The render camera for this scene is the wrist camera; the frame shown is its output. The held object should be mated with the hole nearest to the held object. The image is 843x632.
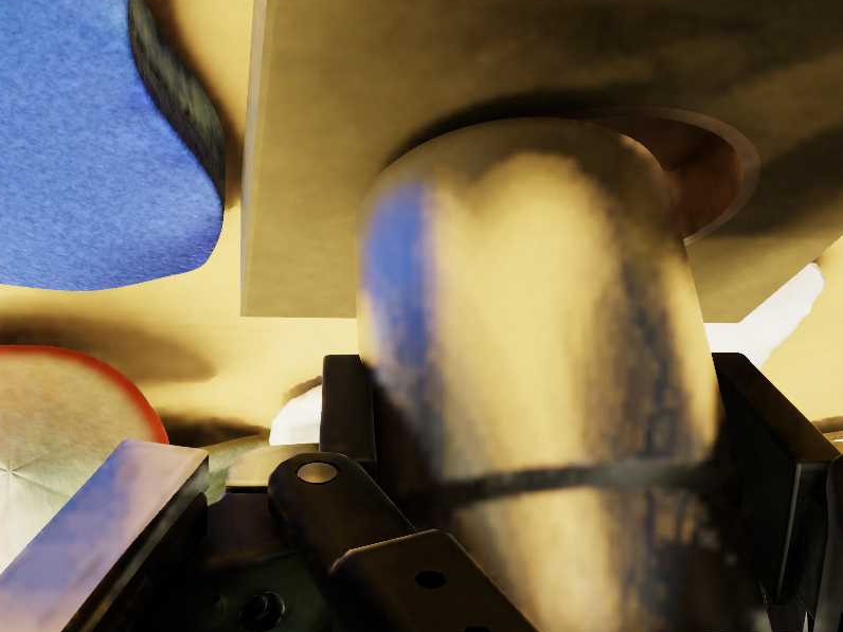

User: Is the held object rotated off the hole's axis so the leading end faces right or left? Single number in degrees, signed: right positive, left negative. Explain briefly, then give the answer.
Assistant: Leading end at (506, 194)
50 mm back along its center line: (545, 479)
If it were straight, that would be at (540, 481)
The difference has a component of 5.0 px right
At about 6.7 px/mm, that's 5.0 / 6.7 = 0.7 mm
Its tail end leans asin(0.7 / 50) = 1° that way, so its leading end points left
Answer: -1
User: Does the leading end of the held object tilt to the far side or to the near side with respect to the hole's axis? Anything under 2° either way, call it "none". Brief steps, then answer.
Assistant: If it were straight, the held object would be seen about 61° from end-on
It's seen about 60° from end-on
Its tail end leans 61 - 60 = 1° to the near side, so its leading end points to the far side
Answer: none
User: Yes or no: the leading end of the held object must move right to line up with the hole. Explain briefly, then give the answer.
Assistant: Leading end at (506, 194), hole at (583, 203)
Gap along the axis ≈ 3.2 mm
Pushed straight in, it lands at (504, 177)
Its miss has a component of 74.4 px left
Scale that way ≈ 5.74 px/mm
Offset = 74.4 / 5.74 = 13.0 mm
Answer: Yes
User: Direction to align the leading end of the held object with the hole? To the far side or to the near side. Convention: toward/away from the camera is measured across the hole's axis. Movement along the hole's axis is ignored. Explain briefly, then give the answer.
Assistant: Leading end at (506, 194), hole at (583, 203)
Gap along the axis ≈ 3.2 mm
Pushed straight in, it lands at (504, 177)
Its miss has a component of 37.5 px to the near side
Scale that way ≈ 2.75 px/mm
Offset = 37.5 / 2.75 = 13.6 mm
Answer: Far side
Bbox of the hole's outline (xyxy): [429, 116, 743, 270]
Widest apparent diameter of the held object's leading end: 287 px
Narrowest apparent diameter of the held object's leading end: 145 px
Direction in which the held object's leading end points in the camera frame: [-0.06, -0.90, 0.44]
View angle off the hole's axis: 62°
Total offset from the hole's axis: 18.8 mm
